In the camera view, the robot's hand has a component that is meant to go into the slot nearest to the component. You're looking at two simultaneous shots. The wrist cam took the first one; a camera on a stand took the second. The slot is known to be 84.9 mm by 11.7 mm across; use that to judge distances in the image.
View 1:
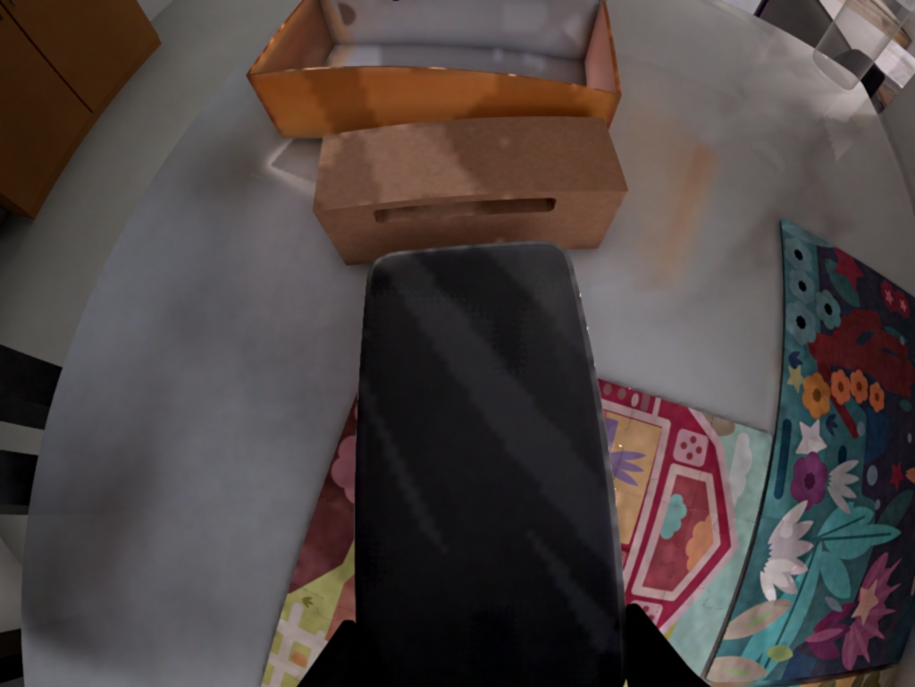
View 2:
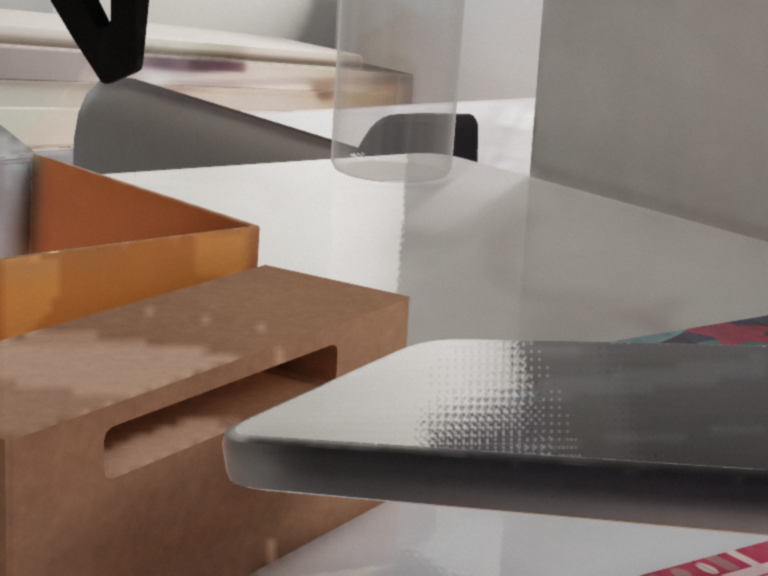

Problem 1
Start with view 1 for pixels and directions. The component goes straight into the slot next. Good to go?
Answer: No. Tilt the component's back end 11° away from the camera, pivoting on its leading end. Move the component 6.5 mm away from the camera. Then slide it straight in.
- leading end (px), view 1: [467, 251]
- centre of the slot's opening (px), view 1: [465, 209]
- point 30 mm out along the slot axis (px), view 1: [469, 266]
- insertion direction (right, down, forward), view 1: [-0.06, -0.96, 0.28]
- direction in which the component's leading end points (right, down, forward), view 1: [-0.04, -0.89, 0.46]
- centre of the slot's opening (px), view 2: [231, 406]
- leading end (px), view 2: [323, 405]
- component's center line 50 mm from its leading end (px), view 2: [519, 415]
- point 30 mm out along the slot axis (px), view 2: [337, 436]
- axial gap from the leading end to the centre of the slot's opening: 26.1 mm
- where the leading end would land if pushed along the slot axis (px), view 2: [230, 380]
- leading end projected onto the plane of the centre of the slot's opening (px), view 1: [463, 201]
